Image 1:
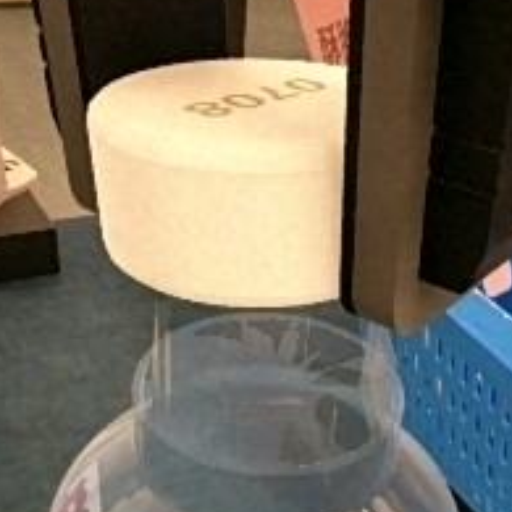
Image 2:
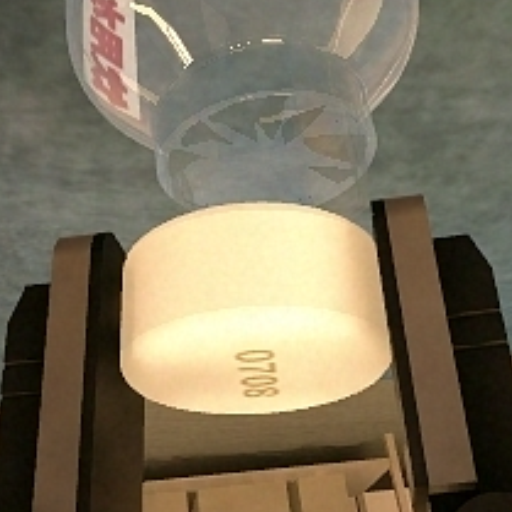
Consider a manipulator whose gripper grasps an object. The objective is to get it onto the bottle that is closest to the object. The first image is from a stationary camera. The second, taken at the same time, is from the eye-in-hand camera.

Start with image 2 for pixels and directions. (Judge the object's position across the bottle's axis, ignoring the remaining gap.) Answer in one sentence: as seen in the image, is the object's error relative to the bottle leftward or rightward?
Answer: Its error is leftward.
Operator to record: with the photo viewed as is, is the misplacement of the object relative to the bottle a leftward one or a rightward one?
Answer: Leftward
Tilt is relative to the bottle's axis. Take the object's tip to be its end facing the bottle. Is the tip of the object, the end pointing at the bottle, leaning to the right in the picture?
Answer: Yes
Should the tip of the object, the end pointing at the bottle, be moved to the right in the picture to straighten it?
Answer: No
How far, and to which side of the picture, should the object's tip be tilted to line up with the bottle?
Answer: 5° to the left
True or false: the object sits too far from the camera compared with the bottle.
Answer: False
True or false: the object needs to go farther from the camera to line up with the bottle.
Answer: True
